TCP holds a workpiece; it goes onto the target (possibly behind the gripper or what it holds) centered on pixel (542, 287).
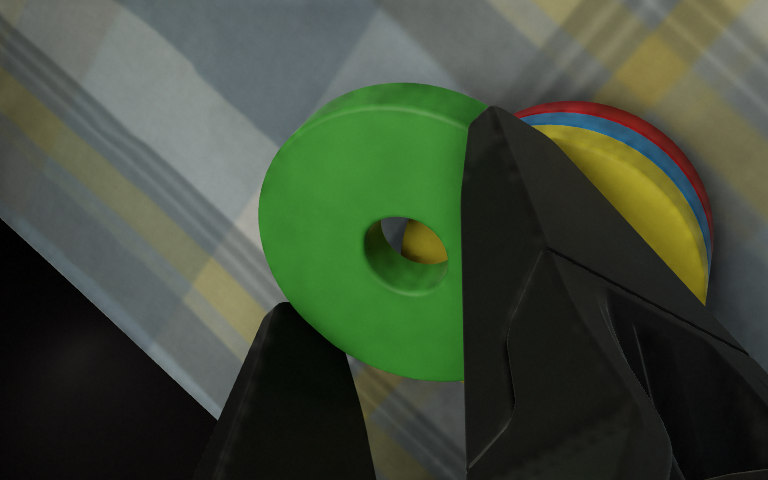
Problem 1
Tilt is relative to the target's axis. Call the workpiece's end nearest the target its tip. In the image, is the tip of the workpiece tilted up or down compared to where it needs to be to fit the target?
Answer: up
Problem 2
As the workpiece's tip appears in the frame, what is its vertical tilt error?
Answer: Tip tilted up
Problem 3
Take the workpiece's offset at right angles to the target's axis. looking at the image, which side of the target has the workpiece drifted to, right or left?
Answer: left
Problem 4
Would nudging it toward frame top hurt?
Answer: Yes
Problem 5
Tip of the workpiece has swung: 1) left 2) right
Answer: 1
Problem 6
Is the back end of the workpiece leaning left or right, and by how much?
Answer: Right, 2°
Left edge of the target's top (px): (397, 263)
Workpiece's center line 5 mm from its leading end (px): (410, 245)
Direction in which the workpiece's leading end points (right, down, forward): [0.34, -0.52, 0.79]
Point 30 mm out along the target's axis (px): (484, 392)
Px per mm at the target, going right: 7.0
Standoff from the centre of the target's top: 4.6 mm
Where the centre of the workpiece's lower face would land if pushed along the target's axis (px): (432, 216)
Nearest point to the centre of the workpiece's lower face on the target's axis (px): (535, 300)
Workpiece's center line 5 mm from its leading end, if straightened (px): (409, 239)
